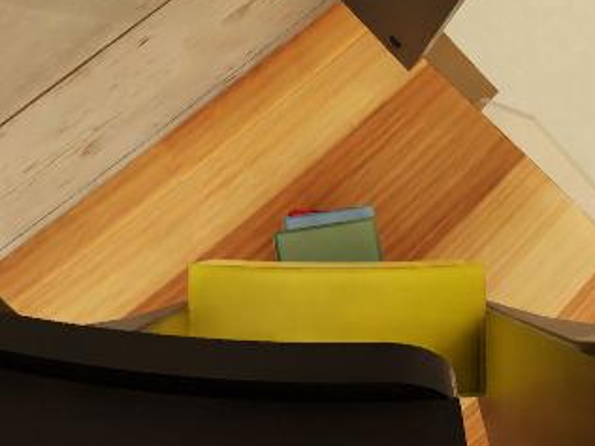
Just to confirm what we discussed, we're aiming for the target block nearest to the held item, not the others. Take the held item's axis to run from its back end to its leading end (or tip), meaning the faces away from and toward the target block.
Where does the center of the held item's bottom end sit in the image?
(335, 320)

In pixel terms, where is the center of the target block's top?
(333, 274)

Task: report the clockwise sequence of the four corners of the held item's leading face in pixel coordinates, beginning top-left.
(209, 258), (461, 259), (462, 372), (207, 372)

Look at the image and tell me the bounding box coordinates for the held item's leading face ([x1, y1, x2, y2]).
[207, 258, 462, 372]

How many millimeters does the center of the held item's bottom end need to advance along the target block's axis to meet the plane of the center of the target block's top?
Hard to tell when looking along the axis: roughly 14 to 35 mm. A look from the side would settle it.

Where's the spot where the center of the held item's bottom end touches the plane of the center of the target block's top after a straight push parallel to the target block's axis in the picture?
(326, 312)

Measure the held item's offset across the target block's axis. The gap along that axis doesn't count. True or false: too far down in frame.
True

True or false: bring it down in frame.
False

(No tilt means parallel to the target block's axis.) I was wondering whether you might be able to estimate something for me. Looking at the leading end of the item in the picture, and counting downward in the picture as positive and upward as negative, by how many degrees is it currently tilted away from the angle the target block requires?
-2°

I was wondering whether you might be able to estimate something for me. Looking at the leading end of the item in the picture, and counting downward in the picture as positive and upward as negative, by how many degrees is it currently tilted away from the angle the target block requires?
-2°

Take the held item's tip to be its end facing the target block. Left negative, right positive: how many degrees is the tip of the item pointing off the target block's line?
4°

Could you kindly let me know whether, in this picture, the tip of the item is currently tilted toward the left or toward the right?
The tip is tilted toward the right.

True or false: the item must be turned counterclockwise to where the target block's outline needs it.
True

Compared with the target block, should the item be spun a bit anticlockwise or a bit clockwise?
anticlockwise
